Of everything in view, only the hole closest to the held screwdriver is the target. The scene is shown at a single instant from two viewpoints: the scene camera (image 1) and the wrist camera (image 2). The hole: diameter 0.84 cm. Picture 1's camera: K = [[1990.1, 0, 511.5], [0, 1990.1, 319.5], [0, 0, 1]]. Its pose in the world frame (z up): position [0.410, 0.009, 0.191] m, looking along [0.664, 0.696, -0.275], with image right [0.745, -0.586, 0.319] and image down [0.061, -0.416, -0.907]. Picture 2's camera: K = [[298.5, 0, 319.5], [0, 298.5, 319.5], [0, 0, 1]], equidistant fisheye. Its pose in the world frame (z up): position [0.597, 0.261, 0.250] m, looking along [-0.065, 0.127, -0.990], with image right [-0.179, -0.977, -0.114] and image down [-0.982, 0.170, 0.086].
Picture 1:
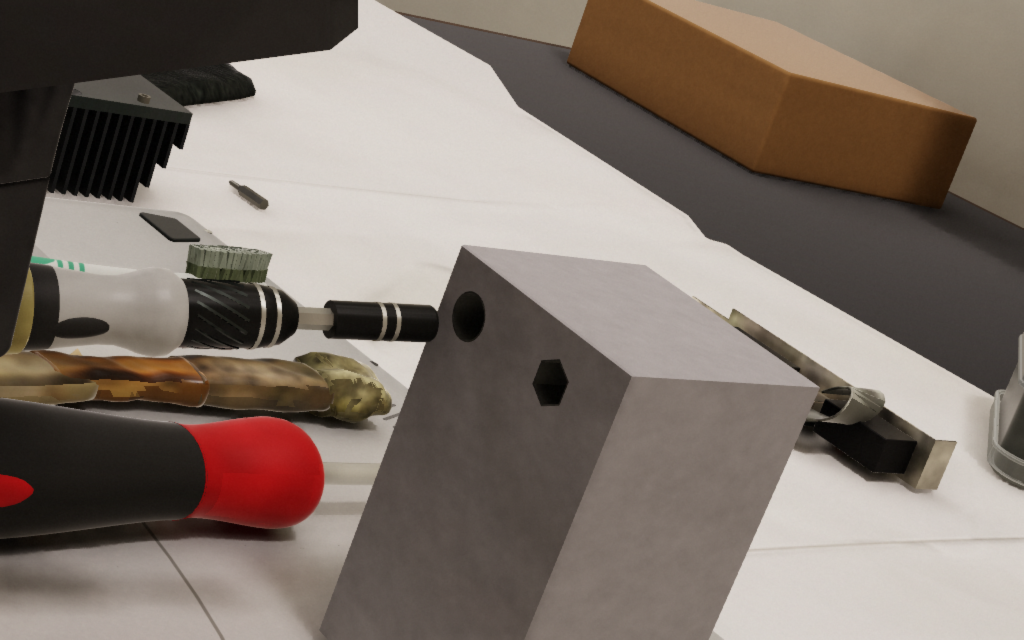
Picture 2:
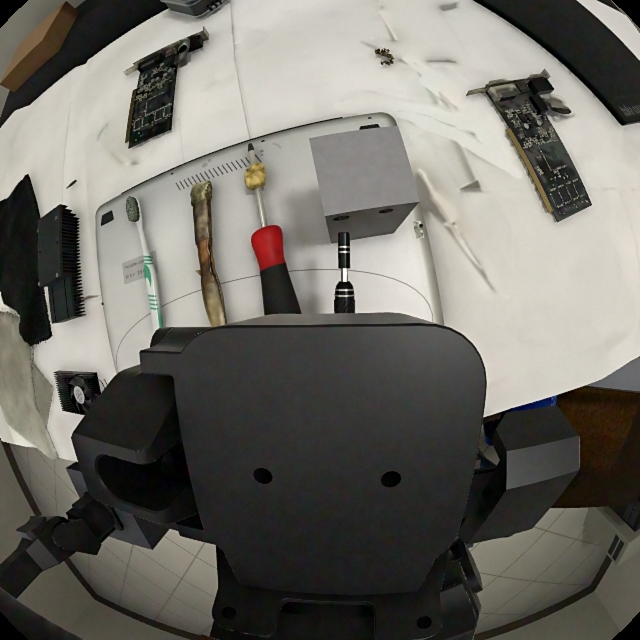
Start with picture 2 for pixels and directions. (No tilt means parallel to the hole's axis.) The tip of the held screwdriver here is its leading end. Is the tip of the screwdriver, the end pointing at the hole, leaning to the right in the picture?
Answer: Yes

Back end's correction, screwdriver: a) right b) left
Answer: a

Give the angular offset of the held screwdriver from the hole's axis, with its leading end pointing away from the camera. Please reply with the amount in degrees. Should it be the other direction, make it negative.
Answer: -6

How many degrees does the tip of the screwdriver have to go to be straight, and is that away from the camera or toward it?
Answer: 6°, away from the camera
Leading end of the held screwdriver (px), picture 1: (430, 323)
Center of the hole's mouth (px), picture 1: (468, 316)
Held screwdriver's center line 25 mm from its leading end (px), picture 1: (299, 318)
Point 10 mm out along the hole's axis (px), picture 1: (424, 313)
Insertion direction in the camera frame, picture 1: [0.75, 0.06, 0.66]
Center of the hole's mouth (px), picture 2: (341, 218)
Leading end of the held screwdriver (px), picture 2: (343, 232)
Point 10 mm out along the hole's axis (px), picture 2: (344, 235)
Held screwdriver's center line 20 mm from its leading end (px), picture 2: (344, 269)
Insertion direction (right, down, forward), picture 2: [-0.18, -0.98, -0.06]
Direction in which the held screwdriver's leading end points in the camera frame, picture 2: [-0.02, -0.98, -0.19]
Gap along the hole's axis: 8 mm
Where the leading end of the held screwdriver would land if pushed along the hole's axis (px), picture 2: (341, 219)
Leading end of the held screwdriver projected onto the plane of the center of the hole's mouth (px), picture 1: (464, 326)

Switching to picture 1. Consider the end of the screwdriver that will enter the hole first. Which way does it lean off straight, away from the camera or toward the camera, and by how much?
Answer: Toward the camera, 12°

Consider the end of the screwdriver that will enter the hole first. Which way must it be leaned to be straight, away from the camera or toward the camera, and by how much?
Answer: Away from the camera, 12°
